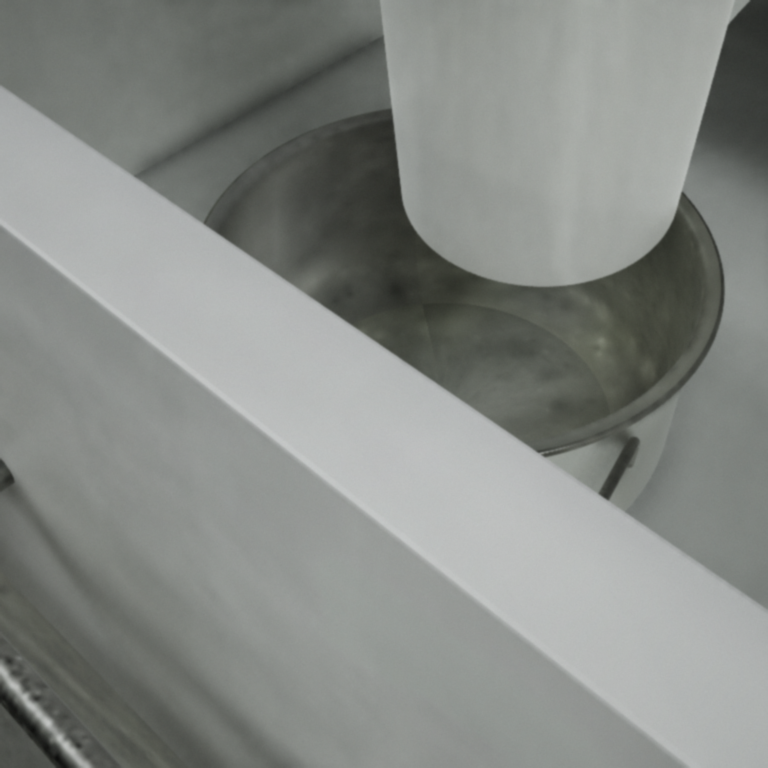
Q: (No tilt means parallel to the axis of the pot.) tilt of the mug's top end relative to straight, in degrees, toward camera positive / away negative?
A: +5.2°
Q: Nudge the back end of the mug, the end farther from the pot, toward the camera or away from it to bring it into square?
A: Away from it
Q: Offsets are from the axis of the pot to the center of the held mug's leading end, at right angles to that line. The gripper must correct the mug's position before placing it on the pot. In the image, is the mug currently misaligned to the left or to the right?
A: To the right
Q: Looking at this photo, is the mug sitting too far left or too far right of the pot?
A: It's sitting too far right.
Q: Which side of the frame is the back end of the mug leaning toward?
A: Left
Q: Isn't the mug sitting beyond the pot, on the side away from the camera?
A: Yes
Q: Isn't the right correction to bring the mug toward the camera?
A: Yes
